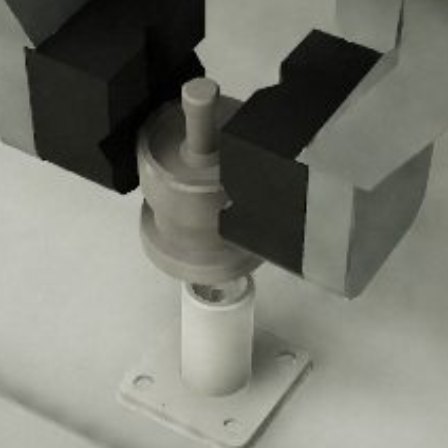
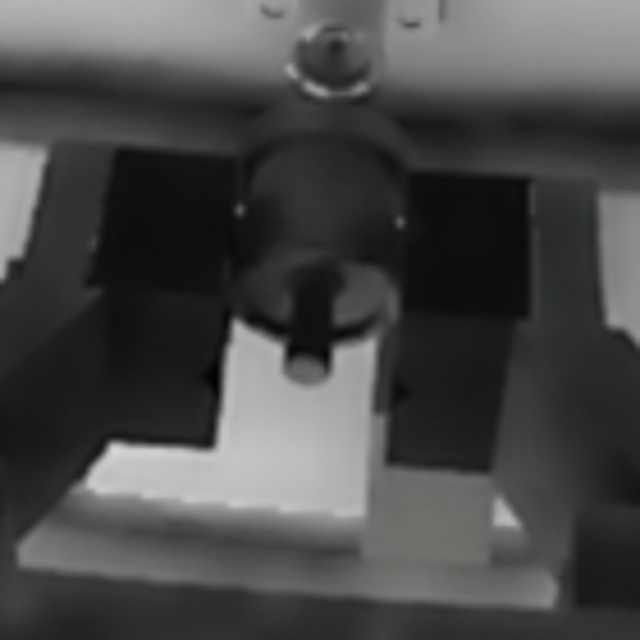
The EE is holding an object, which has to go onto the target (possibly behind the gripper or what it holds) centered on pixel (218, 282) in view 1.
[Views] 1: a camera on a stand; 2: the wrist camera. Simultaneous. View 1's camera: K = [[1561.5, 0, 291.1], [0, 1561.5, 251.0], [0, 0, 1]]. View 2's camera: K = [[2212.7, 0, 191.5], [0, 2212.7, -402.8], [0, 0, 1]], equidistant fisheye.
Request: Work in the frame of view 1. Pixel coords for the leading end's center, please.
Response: [209, 233]
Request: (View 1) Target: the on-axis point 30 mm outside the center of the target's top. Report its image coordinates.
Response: [224, 71]
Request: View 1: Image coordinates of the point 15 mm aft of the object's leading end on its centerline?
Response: [203, 137]
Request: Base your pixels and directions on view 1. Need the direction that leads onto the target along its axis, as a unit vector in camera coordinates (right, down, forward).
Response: [-0.05, 0.71, 0.70]
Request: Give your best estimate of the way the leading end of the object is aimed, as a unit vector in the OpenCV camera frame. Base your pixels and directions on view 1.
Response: [0.00, 0.63, 0.78]
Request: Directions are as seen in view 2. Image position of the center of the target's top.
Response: [335, 62]
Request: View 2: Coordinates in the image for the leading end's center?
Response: [325, 157]
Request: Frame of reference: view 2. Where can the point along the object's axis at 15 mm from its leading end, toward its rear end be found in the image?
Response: [313, 302]
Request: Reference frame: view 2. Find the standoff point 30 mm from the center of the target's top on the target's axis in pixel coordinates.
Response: [306, 314]
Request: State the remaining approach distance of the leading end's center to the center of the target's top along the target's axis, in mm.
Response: 9.6 mm
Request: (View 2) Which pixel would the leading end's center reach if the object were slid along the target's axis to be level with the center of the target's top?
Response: [334, 83]
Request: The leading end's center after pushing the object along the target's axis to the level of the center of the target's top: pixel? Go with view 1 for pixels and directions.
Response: [207, 294]
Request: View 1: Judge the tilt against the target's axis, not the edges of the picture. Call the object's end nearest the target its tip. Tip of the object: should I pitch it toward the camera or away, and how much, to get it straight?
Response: Toward, 7°
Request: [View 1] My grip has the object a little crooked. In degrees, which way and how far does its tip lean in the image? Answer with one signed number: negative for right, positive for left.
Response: -3°
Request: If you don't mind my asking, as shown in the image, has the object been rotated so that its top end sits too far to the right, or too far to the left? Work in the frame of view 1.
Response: Its top end sits 3° too far to the left.
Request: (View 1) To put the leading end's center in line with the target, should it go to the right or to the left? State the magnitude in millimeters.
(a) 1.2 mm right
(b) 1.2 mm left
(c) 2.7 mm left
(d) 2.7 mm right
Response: a
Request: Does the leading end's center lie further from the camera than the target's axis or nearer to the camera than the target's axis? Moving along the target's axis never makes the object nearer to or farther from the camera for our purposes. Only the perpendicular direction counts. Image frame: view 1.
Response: nearer
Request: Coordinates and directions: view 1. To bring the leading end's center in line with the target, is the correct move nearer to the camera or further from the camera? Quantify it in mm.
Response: 2.0 mm further
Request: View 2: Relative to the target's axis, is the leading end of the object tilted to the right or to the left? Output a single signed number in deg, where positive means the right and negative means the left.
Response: -1
